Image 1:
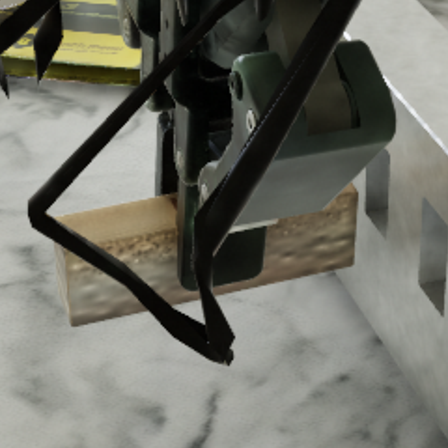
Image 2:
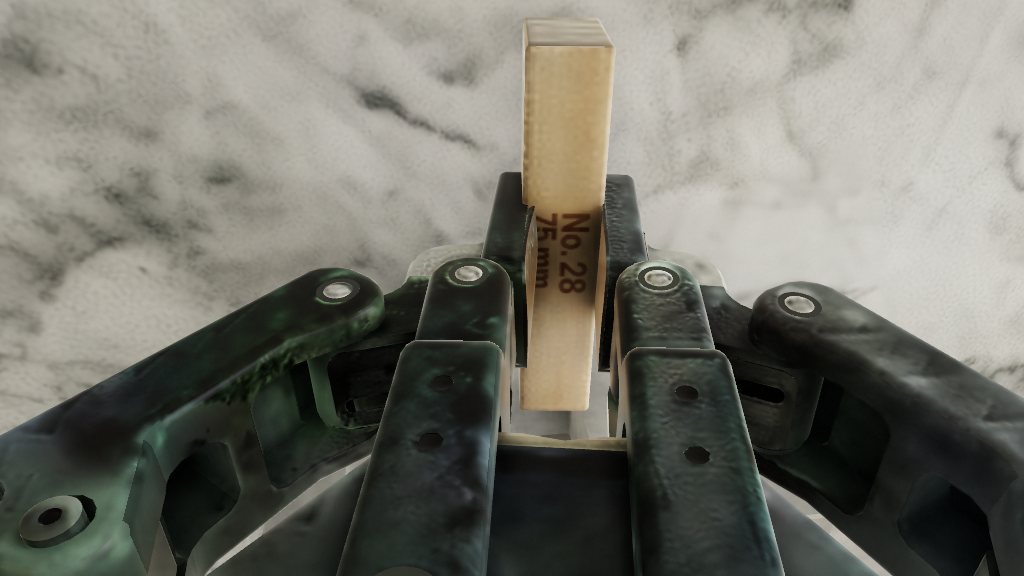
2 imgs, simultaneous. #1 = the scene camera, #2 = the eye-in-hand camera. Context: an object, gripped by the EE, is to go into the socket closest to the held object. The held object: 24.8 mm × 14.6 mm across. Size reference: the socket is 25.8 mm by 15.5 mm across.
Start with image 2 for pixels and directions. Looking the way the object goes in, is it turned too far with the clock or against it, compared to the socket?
With it

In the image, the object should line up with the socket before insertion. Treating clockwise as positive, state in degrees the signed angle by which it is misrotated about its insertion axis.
+7.7°

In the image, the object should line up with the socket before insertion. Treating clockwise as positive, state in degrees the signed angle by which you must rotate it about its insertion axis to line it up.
-7.7°

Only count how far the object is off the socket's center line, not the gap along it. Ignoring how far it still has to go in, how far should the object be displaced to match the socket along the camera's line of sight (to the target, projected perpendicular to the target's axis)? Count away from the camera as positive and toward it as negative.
-8.2 mm

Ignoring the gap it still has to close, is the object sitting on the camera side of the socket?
No

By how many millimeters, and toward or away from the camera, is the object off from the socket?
8.2 mm away from the camera.

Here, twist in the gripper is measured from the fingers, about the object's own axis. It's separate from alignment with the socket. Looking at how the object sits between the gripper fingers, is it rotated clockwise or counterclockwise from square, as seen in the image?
Counterclockwise

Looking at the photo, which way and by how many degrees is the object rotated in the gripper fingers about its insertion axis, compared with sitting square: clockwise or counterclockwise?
counterclockwise, 3.7°
